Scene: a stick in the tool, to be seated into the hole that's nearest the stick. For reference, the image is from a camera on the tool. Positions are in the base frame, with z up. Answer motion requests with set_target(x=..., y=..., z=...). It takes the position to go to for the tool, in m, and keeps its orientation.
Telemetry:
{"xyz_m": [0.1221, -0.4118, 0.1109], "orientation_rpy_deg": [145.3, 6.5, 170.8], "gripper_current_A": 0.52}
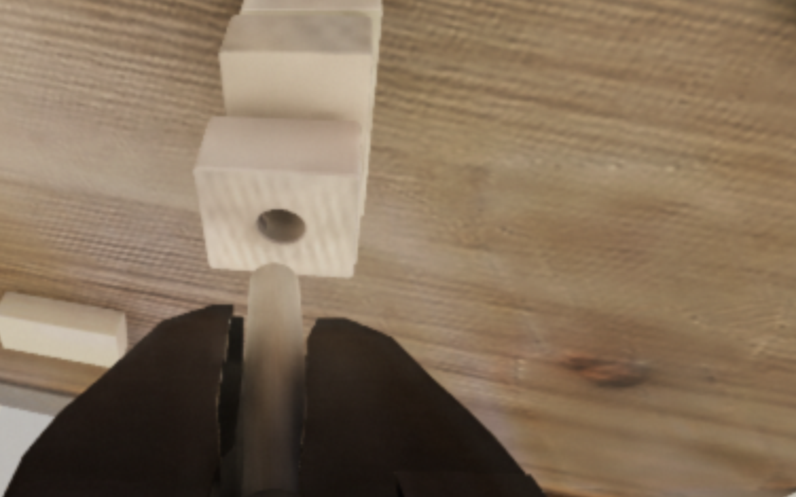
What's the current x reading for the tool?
0.1221 m
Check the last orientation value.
[145.3, 6.5, 170.8]
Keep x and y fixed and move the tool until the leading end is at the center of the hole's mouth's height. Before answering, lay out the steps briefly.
Now at [0.1221, -0.4118, 0.1109]
Move by [0.0000, 0.0000, -0.0098]
x: 0.1221 + 0.0000 = 0.1221
y: -0.4118 + 0.0000 = -0.4118
z: 0.1109 - 0.0098 = 0.1011
Answer: set_target(x=0.1221, y=-0.4118, z=0.1011)
